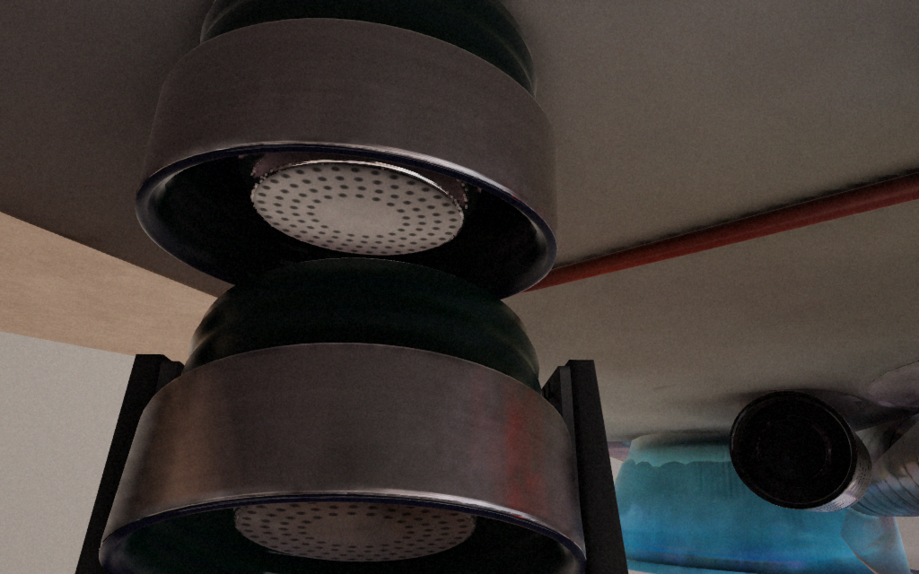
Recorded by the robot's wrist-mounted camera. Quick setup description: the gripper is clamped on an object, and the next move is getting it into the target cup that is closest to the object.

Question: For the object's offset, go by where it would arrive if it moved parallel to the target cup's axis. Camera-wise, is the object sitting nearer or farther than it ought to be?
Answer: farther

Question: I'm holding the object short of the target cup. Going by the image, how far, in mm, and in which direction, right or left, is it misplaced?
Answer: 5 mm, right

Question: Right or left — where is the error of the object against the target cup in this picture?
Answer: Right

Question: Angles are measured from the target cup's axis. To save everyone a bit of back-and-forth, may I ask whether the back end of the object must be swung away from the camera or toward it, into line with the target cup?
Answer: Away

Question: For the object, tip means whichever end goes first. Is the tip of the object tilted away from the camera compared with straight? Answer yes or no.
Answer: yes

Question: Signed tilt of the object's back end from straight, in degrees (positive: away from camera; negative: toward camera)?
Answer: -19°
